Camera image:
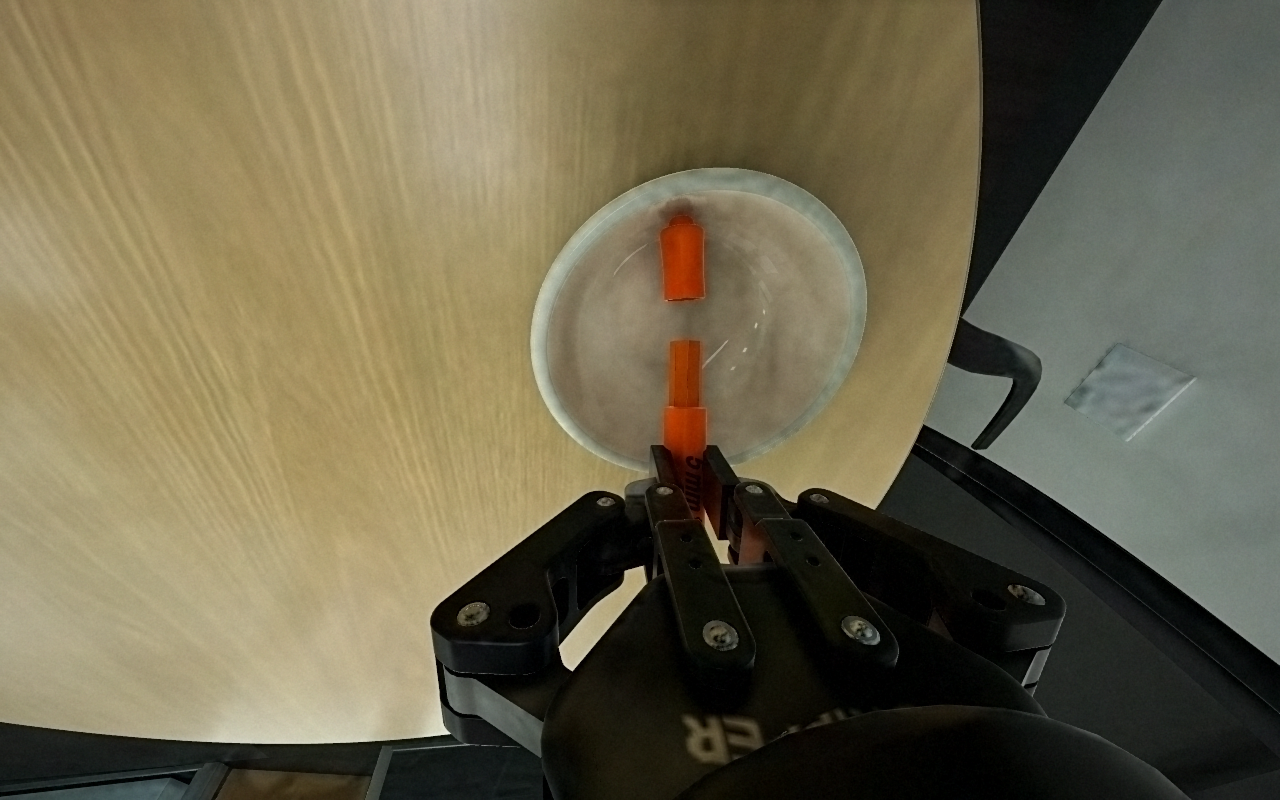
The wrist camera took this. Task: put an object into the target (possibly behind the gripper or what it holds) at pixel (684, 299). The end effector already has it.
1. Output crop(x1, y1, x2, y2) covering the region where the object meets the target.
crop(580, 280, 790, 490)
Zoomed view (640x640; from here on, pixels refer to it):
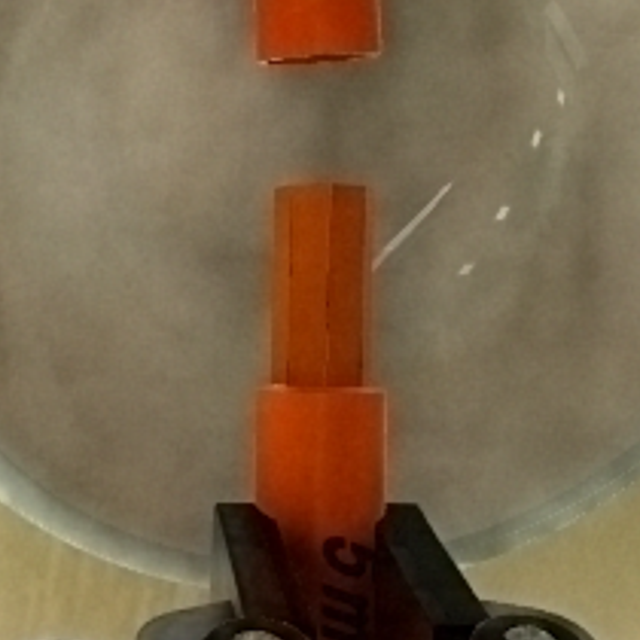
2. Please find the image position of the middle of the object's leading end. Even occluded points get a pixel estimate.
[324, 188]
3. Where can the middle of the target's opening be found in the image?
[318, 58]
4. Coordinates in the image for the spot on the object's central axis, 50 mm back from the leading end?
[317, 556]
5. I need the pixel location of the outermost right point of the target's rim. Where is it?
[372, 54]
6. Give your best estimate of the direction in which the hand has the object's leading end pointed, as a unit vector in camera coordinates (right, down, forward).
[0.01, -1.00, -0.05]
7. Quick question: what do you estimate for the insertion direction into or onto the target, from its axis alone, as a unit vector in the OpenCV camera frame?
[-0.07, -0.98, -0.17]
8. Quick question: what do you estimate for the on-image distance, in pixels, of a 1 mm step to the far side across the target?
0.5
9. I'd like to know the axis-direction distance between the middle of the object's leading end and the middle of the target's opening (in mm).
18 mm
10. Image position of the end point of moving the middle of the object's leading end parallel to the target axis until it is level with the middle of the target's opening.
[318, 53]
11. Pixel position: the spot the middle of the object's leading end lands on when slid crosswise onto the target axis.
[324, 186]
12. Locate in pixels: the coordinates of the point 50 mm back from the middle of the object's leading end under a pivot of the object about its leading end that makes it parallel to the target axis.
[340, 544]
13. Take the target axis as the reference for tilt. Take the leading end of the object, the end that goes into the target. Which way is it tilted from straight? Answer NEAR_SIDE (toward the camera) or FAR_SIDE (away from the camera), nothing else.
FAR_SIDE
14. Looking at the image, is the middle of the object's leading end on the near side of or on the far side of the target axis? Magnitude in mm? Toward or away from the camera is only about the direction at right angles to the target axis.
Unclear from this view: probably between 27 mm to the near side and 1 mm to the near side. I'd look again from closer, or from another side.
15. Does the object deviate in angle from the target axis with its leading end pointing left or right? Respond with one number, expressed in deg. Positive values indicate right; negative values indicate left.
+4
